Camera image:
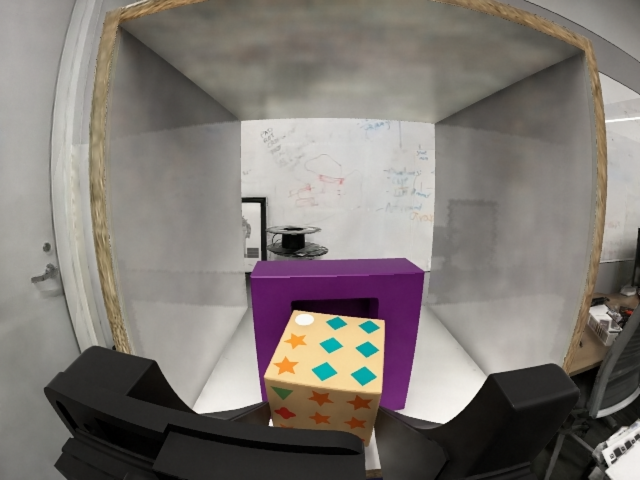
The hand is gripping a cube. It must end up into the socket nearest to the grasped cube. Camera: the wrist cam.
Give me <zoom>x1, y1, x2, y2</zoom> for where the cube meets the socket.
<zoom>250, 230, 480, 460</zoom>
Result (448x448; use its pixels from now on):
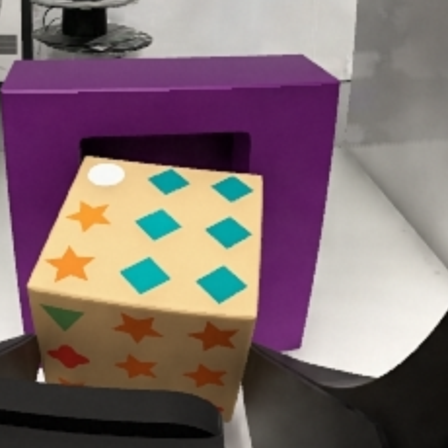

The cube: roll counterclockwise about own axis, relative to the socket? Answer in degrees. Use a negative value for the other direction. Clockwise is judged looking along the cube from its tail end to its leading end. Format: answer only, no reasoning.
-1

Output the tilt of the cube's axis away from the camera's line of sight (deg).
44

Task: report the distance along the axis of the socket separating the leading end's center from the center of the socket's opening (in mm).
13.3

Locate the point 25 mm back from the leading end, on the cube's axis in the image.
[157, 281]

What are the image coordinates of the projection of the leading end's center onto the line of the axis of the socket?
[169, 229]

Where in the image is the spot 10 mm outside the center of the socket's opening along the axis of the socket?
[168, 225]

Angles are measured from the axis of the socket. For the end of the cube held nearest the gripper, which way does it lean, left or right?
left

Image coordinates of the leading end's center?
[169, 228]

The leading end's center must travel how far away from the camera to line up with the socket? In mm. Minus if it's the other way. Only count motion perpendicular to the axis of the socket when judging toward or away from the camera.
0.6

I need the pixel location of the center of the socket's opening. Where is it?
[165, 211]

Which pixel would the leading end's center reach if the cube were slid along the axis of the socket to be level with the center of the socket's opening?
[164, 209]

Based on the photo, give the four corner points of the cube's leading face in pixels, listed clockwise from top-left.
[85, 153], [263, 172], [242, 290], [92, 270]

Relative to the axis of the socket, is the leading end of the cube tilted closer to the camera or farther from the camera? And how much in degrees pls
9° closer
